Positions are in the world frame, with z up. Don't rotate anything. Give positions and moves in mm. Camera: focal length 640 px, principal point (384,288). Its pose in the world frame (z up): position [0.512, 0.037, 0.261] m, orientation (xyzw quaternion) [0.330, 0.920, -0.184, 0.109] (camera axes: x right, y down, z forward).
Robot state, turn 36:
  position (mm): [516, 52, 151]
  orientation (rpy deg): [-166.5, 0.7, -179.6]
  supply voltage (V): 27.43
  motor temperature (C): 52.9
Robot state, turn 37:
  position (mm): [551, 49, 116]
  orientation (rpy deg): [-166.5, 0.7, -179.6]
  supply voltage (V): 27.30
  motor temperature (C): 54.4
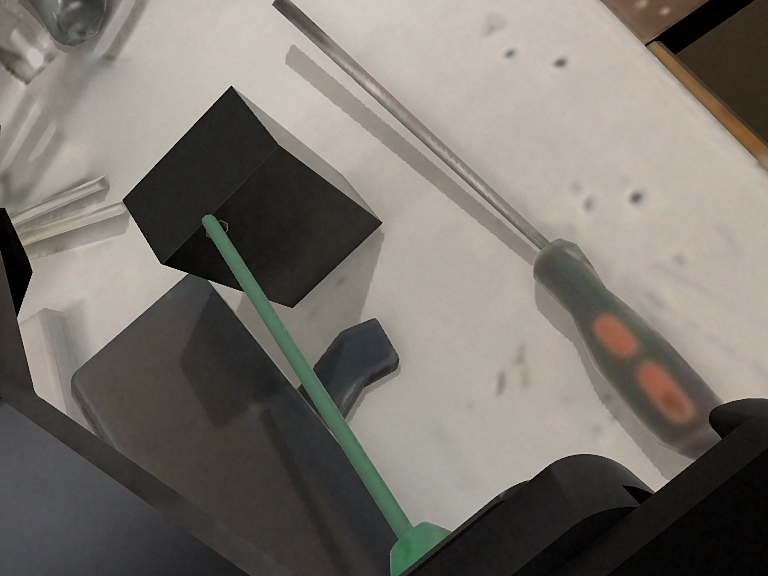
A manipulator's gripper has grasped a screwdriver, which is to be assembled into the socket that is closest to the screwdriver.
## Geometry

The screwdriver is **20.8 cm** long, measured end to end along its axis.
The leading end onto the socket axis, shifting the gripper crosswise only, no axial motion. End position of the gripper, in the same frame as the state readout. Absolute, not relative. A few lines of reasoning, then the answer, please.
Now at [551, 49, 116]
Move by [2, 0, -10]
x: 551 + 2 = 553
y: 49 + 0 = 49
z: 116 - 10 = 106
=> [553, 49, 106]
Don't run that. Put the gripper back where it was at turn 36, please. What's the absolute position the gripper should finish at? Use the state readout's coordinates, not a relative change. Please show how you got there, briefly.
Now at [551, 49, 116]
Move by [-35, 3, 35]
x: 551 - 35 = 516
y: 49 + 3 = 52
z: 116 + 35 = 151
=> [516, 52, 151]
